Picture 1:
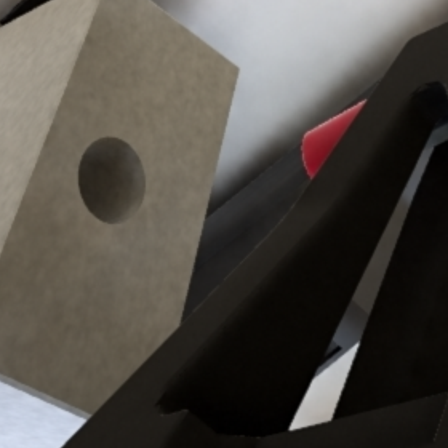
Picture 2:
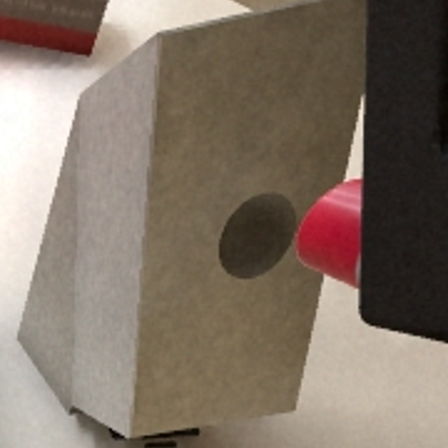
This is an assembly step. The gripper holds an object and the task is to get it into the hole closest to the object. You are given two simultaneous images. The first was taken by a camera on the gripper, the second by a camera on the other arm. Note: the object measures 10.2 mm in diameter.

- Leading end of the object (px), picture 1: (315, 168)
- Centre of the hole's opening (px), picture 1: (112, 179)
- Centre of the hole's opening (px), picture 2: (256, 237)
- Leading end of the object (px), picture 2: (331, 223)
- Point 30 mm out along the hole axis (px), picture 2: (383, 225)
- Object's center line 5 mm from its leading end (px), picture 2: (354, 230)
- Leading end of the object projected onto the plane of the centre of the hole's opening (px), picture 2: (198, 237)
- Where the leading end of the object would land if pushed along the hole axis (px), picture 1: (158, 219)
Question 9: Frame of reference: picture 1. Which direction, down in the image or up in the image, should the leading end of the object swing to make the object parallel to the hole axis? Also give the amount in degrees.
9 degrees up
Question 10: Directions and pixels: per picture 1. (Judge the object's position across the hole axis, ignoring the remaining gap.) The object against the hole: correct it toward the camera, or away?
toward the camera
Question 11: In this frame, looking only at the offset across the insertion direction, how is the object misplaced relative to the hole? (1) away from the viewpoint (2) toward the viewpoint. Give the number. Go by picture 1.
1
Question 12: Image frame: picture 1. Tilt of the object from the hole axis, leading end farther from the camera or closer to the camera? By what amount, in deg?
10 degrees closer
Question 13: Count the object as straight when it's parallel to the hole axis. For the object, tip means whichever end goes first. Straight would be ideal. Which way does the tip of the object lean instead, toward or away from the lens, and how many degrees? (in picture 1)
Toward the lens, 10°
